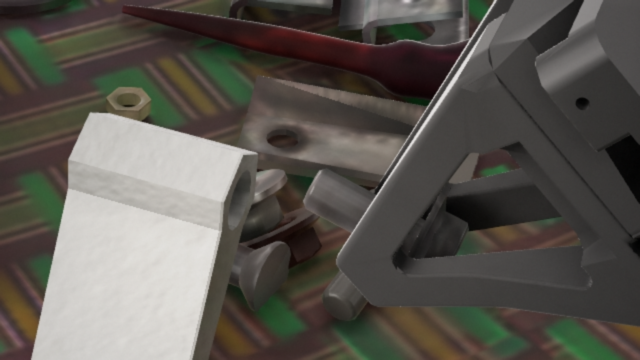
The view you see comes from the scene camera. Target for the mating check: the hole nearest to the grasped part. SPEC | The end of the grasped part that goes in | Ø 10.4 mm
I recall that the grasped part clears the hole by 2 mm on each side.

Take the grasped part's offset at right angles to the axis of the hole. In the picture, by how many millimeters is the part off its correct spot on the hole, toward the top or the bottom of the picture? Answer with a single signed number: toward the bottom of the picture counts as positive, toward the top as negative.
-7.4 mm
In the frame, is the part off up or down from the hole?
up
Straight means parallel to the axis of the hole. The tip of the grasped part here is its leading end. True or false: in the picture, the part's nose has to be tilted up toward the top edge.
False
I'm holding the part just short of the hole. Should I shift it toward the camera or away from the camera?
I should shift it toward the camera.
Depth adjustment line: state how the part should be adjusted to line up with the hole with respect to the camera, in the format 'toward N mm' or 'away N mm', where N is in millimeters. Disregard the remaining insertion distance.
toward 1.4 mm
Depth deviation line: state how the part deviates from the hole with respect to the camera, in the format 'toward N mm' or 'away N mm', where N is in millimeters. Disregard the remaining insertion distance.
away 1.4 mm
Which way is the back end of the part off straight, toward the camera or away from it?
Away from the camera, by 9°.
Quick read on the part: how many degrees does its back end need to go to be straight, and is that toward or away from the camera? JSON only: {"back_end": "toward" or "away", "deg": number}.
{"back_end": "toward", "deg": 9}
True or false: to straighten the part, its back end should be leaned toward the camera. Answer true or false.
true
